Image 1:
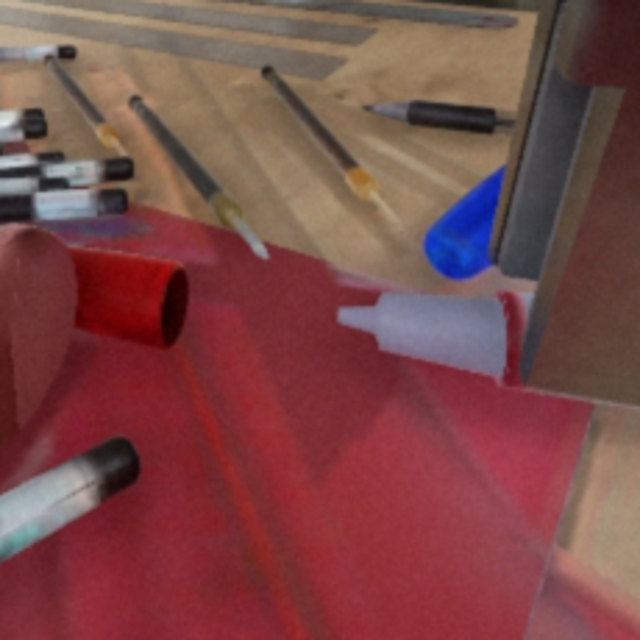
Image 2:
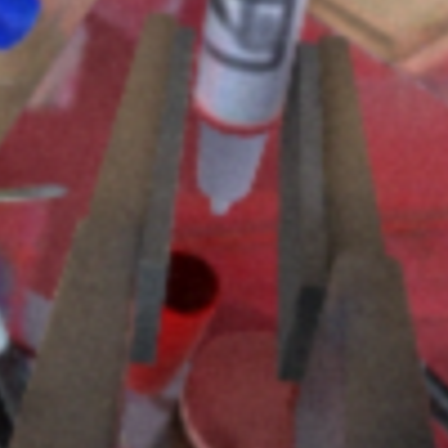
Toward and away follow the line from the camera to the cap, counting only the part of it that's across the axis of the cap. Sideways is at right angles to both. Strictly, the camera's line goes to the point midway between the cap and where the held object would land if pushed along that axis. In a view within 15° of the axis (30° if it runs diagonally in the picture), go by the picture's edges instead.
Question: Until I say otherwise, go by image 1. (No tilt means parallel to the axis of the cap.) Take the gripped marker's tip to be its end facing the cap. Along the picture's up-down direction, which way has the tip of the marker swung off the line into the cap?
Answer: Downward
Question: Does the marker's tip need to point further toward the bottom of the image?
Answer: No
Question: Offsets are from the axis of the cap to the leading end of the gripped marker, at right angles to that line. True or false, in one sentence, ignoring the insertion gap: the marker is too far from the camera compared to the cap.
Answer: False, it is not too far from the camera.
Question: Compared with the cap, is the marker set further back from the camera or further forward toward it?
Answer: Further forward
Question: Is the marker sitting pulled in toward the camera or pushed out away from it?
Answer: Pulled in toward the camera, 3.3 mm.
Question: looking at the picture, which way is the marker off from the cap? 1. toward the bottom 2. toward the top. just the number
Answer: 2
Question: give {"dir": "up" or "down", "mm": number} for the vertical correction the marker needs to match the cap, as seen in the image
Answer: {"dir": "down", "mm": 4.1}
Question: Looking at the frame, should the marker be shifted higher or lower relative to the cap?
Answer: Lower
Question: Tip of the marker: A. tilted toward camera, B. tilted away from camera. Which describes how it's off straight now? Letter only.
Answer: A
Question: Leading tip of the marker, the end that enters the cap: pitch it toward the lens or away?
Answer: Away
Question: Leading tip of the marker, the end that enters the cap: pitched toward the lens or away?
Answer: Toward the lens
